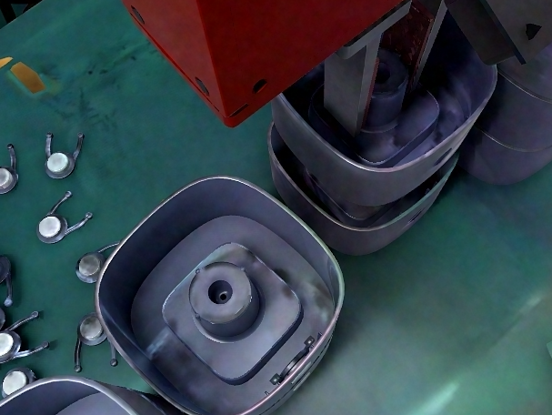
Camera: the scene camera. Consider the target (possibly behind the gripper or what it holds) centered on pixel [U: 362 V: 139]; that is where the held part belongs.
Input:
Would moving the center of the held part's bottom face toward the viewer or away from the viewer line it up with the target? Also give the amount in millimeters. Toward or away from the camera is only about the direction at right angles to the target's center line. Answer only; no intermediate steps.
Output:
toward, 8.9 mm
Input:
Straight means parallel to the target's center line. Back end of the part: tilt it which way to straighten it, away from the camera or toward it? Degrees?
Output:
Away from the camera, 2°
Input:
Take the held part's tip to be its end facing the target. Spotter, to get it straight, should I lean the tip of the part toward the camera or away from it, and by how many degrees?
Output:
Toward the camera, 2°
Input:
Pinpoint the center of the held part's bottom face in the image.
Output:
(369, 115)
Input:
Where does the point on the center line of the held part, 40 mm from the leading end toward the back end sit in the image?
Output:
(380, 69)
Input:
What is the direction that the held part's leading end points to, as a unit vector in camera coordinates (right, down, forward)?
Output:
[0.03, 0.31, 0.95]
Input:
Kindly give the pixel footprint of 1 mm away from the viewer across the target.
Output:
1.9
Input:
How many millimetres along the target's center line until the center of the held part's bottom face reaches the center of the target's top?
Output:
8.5 mm
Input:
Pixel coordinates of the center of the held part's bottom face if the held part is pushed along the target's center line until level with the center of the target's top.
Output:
(367, 124)
